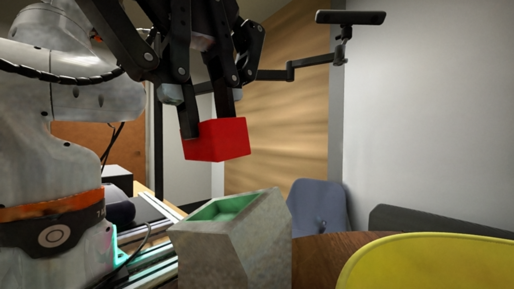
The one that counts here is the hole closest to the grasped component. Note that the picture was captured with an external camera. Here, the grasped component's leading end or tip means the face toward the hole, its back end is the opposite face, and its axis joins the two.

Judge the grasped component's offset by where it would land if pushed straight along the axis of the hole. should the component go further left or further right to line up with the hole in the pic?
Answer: further left
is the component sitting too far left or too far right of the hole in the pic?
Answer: too far right
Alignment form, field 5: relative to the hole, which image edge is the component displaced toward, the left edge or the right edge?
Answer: Right edge
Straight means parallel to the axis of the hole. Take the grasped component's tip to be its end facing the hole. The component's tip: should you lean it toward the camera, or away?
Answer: toward
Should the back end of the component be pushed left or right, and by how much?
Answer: Left, 15°
